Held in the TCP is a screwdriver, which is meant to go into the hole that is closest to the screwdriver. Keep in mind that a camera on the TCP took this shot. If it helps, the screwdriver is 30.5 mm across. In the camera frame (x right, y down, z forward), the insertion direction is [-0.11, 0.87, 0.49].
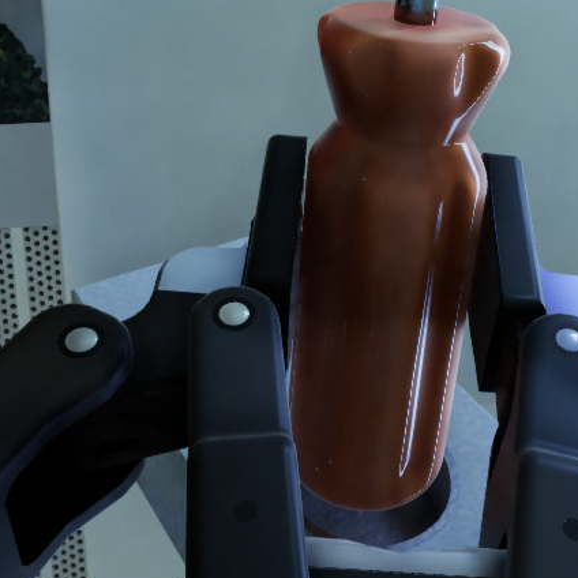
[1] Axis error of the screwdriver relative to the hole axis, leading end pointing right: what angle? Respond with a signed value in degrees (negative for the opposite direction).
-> +2
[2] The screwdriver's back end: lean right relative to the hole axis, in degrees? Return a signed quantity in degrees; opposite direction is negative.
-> -2
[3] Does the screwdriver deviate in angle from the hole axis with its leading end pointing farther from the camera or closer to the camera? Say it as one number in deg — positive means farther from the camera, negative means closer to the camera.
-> -6
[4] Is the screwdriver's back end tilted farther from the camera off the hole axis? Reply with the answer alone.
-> Yes
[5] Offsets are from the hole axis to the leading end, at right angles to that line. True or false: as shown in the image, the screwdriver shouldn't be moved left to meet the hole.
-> True
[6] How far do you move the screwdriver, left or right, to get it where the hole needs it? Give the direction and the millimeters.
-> 1.8 mm right
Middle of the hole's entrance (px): (369, 472)
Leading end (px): (361, 461)
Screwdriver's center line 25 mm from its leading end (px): (374, 354)
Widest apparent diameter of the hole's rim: 166 px
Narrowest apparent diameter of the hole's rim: 133 px
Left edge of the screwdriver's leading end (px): (290, 450)
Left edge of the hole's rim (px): (287, 458)
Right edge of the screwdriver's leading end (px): (432, 473)
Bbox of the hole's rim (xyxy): [286, 410, 450, 545]
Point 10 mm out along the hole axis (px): (375, 436)
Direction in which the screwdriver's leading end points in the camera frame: [-0.10, 0.92, 0.38]
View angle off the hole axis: 41°
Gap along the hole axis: 2.7 mm
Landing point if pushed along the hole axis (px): (359, 471)
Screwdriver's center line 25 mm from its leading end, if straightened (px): (376, 364)
